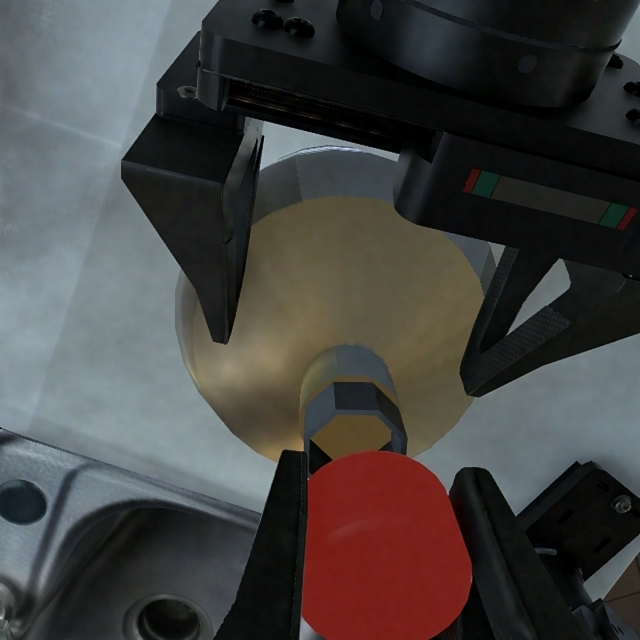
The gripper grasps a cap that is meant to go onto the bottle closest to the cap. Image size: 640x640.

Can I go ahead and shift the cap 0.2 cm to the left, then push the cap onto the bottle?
Not yet. Swing the cap's tail end 4 degrees nearer to the camera, pivoting on its leading end. Then make that move, and guide it straight on.
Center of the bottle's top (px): (355, 456)
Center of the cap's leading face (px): (370, 511)
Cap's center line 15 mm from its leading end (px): (379, 568)
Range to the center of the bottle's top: 14.2 cm
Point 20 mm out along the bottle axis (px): (361, 508)
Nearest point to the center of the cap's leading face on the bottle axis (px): (362, 512)
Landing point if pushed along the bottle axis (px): (362, 456)
